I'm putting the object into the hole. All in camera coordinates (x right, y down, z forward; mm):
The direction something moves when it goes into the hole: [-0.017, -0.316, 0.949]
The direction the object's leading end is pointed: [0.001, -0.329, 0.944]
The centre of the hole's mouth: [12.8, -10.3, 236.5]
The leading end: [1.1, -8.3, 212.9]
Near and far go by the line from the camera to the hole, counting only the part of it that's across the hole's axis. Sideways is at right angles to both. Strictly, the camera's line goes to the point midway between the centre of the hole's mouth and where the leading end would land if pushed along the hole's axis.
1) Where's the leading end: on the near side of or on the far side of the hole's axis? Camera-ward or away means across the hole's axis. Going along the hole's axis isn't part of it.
near side
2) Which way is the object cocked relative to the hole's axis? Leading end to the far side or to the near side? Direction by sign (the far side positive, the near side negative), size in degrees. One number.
-1
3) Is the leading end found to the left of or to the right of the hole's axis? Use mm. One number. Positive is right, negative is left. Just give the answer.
-11.0
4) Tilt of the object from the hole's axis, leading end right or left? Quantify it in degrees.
right, 1°
